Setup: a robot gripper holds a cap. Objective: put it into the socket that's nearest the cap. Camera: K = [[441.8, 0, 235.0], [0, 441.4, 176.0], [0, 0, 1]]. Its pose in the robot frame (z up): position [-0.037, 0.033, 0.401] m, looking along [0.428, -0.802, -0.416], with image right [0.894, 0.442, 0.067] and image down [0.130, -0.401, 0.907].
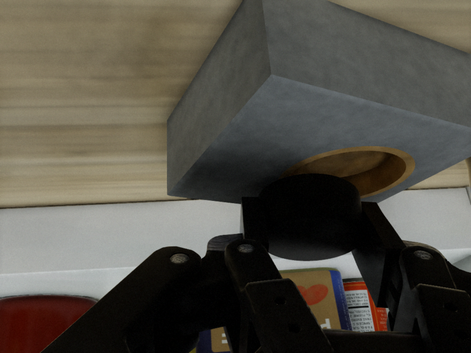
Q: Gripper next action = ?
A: Swing the cap's tail end 3° right and 10° away from the camera, pivoting on its leading end. Move the cap 14.7 mm right and 4.8 mm toward the camera. Then slide it straight in.
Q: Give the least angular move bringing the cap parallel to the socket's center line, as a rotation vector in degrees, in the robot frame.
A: [6, 9, 0]
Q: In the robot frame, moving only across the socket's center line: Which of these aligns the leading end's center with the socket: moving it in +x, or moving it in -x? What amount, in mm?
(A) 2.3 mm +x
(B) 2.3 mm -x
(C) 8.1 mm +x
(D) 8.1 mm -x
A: C
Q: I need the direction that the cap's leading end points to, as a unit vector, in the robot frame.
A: [0.15, -0.10, -0.98]
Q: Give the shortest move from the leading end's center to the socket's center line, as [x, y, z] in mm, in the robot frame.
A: [8.1, 13.2, 0.0]
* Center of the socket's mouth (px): [344, 178]
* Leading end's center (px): [307, 201]
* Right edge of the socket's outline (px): [405, 169]
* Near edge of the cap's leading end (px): [301, 173]
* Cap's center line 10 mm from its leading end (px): [309, 224]
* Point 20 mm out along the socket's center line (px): [353, 230]
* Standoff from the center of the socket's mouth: 5.0 mm
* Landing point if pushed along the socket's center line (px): [305, 189]
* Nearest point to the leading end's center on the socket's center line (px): [346, 191]
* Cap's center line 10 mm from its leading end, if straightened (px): [311, 226]
